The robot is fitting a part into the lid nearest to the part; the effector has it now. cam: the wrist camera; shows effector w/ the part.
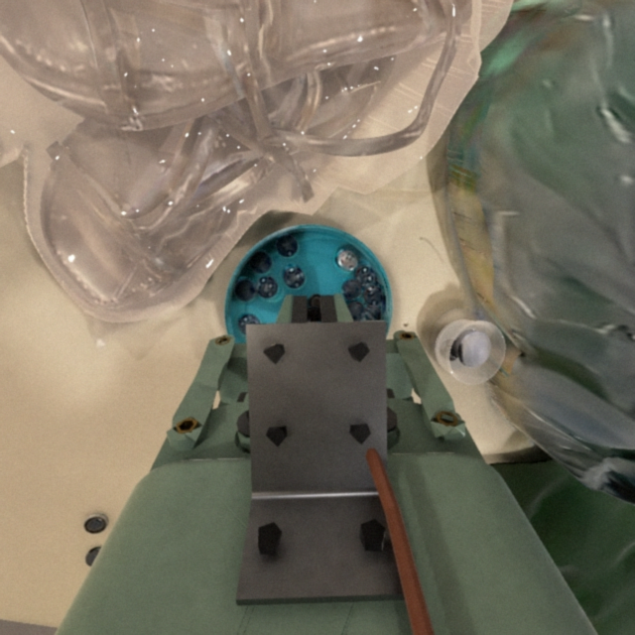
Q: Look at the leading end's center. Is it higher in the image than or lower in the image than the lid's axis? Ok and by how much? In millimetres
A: Lower, 0.4 mm

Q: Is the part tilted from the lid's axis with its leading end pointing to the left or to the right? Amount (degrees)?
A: Unclear from this view: somewhere between 2° right and 42° right. I'd look again from closer, or from another side.

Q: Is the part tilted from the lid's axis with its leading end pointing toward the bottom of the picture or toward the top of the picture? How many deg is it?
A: Hard to tell from this view: somewhere between 28° up and 12° down. I'd look again from closer, or from another side.

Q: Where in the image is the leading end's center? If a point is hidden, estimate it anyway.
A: (314, 315)

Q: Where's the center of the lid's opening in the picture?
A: (313, 313)

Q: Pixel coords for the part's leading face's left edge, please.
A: (302, 314)

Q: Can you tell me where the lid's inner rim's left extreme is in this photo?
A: (227, 316)

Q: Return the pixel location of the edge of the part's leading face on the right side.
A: (325, 315)

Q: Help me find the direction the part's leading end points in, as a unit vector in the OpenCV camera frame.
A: [-0.03, -0.54, 0.84]

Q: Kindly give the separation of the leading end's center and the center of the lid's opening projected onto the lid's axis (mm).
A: 5.5 mm

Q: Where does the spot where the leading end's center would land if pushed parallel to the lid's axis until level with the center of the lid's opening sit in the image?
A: (312, 313)
